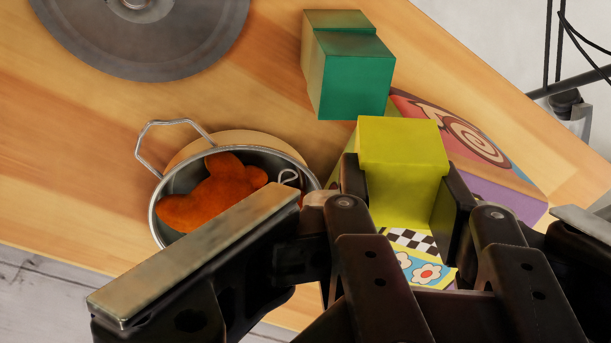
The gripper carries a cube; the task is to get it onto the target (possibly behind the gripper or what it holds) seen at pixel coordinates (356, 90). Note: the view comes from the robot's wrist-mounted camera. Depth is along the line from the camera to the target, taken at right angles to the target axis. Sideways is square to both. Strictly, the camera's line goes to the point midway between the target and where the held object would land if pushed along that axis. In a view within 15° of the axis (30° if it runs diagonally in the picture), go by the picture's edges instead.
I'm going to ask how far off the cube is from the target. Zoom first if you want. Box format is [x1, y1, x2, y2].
[260, 0, 470, 210]
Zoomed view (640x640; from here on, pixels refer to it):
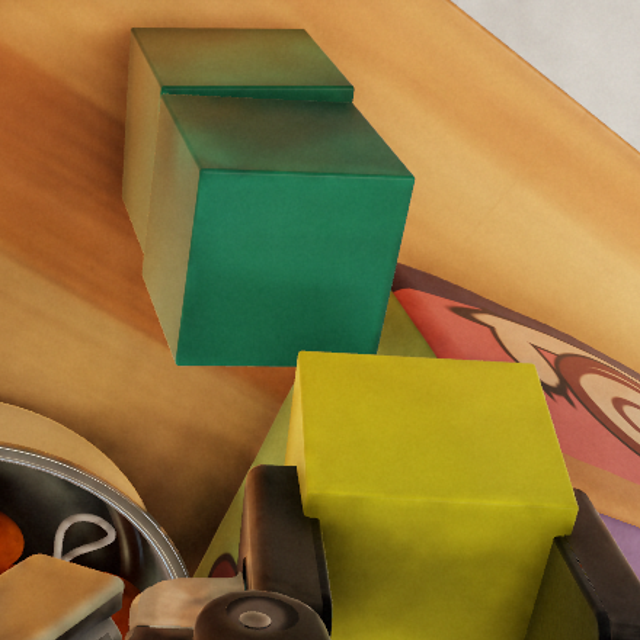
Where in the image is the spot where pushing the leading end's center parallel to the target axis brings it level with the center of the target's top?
(344, 360)
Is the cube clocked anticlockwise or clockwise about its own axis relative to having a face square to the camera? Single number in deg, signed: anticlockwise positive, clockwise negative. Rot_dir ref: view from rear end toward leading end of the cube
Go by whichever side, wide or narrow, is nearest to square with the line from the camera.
-15
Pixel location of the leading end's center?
(398, 454)
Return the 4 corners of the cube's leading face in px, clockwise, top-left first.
(298, 349), (536, 363), (489, 548), (275, 535)
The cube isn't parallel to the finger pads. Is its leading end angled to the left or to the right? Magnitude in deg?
0°
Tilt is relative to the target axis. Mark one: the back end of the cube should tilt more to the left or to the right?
right
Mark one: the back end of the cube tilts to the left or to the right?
left
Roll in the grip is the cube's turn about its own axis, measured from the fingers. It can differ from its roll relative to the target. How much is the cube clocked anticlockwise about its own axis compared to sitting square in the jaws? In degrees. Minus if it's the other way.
1
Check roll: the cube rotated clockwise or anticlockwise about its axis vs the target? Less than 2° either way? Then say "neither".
anticlockwise
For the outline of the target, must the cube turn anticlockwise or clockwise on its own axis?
clockwise
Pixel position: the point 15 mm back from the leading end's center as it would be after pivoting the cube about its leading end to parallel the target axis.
(437, 521)
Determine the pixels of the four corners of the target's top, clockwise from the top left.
(200, 168), (418, 176), (375, 369), (174, 368)
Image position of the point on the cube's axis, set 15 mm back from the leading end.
(409, 527)
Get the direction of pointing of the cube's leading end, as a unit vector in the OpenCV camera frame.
[0.06, -0.63, 0.77]
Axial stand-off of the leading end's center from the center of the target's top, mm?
24.8 mm
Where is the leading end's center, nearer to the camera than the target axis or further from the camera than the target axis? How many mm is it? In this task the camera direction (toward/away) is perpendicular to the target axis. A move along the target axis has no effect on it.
16.4 mm further
